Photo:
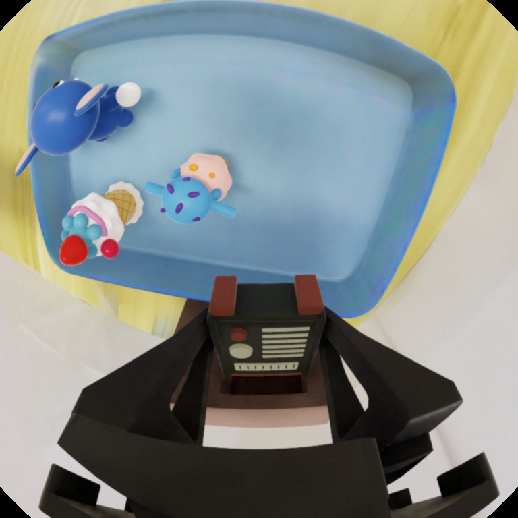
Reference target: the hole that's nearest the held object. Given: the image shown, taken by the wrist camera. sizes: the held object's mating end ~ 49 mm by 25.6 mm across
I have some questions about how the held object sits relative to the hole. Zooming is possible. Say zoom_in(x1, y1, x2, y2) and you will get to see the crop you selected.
zoom_in(160, 250, 330, 420)
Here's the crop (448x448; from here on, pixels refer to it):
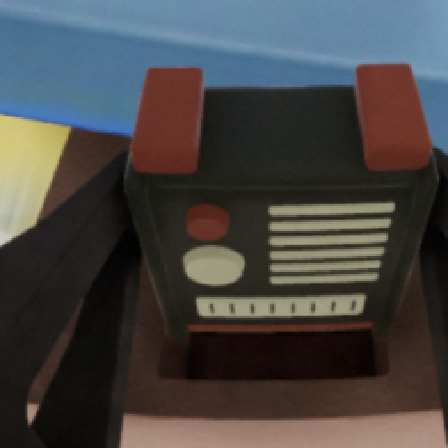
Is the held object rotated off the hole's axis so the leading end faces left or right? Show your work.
Leading end at (279, 298)
50 mm back along its center line: (280, 161)
If it were straight, that would be at (263, 147)
The difference has a component of 15.3 px right
At about 5.7 px/mm, that's 15.3 / 5.7 = 2.7 mm
Its tail end leans asin(2.7 / 50) = 3° that way, so its leading end points left
Final answer: Left
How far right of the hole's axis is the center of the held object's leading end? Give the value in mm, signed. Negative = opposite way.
+2.2
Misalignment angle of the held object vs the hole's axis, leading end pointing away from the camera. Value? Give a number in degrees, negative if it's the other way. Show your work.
Leading end at (279, 298)
50 mm back along its center line: (280, 161)
If it were straight, that would be at (263, 147)
The difference has a component of 14.5 px closer to the camera
At about 3.97 px/mm, that's 14.5 / 3.97 = 3.7 mm
Its tail end leans asin(3.7 / 50) = 4° that way, so its leading end points farther from the camera
Final answer: +4
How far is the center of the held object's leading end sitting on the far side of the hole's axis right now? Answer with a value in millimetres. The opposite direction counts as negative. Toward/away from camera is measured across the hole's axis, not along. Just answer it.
+5.5
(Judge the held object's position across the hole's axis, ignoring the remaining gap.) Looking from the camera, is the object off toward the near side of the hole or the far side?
Far side
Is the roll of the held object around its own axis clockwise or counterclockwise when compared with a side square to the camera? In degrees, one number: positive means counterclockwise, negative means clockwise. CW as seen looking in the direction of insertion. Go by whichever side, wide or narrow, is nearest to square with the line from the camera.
+1
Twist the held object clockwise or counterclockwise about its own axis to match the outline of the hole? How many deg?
Clockwise, 1°
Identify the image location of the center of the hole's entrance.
(273, 327)
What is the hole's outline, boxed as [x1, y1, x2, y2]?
[156, 273, 390, 378]
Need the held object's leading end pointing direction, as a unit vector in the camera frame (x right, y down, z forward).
[0.02, 0.80, 0.59]
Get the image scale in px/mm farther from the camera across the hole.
3.6
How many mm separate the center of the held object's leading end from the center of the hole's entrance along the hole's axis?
4.0 mm
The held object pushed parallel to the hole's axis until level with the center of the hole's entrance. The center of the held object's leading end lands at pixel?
(280, 307)
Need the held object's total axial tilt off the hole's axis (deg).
5°
